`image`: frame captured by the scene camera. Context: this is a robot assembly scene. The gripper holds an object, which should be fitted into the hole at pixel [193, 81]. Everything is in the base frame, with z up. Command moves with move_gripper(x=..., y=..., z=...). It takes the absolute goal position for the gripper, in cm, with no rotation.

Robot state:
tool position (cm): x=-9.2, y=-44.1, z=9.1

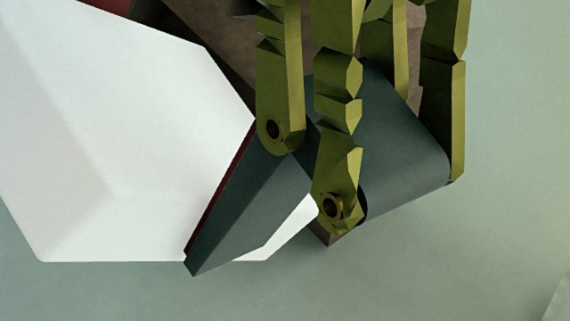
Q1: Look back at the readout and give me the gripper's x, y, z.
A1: x=-9.2, y=-44.1, z=9.1
